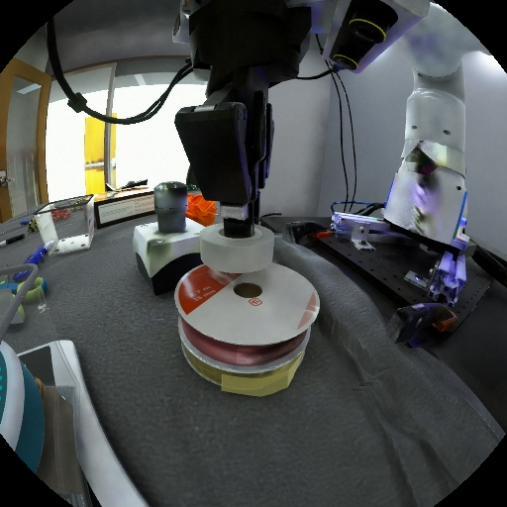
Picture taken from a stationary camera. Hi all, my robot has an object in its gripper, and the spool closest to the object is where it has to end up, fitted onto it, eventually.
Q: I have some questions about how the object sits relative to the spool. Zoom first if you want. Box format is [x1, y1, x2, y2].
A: [140, 160, 380, 400]
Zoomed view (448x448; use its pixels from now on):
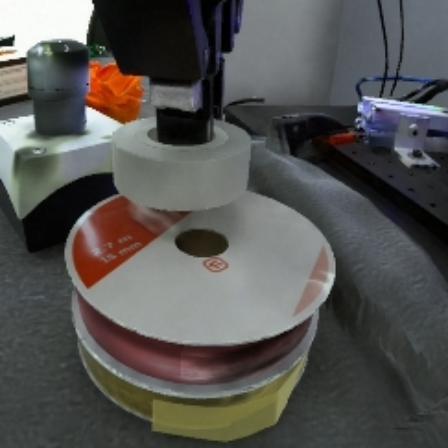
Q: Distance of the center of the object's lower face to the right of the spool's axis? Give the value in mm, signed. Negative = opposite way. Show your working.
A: Lower end at [180, 178], spool at [201, 240]
Gap along the axis ≈ 12.7 mm
Pushed straight on, it lands at [179, 206]
Its miss has a component of 23.8 px to the left
Scale that way ≈ 2.54 px/mm
Offset = 23.8 / 2.54 = 9.4 mm
Answer: -9.4
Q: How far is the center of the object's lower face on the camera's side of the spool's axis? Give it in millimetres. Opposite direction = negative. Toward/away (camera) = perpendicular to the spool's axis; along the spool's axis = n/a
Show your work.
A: Lower end at [180, 178], spool at [201, 240]
Gap along the axis ≈ 12.7 mm
Pushed straight on, it lands at [179, 206]
Its miss has a component of 33.3 px further from the camera
Scale that way ≈ 1.33 px/mm
Offset = 33.3 / 1.33 = 25.0 mm
Answer: -25.0
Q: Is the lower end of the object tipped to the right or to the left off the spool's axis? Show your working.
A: Lower end at [180, 178]
10 mm back along its center line: [181, 155]
If it were straight, that would be at [181, 155]
The difference has a component of 0.7 px to the left
At about 2.52 px/mm, that's 0.7 / 2.52 = 0.3 mm
Its top leans asin(0.3 / 10) = 2° that way, so its lower end points to the right
Answer: Right
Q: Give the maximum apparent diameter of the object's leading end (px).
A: 134 px
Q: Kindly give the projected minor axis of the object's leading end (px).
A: 57 px
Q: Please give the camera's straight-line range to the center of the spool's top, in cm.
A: 14.7 cm
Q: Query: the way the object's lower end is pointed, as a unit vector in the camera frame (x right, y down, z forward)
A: [-0.05, 0.91, 0.41]
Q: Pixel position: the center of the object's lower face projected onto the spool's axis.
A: [203, 210]
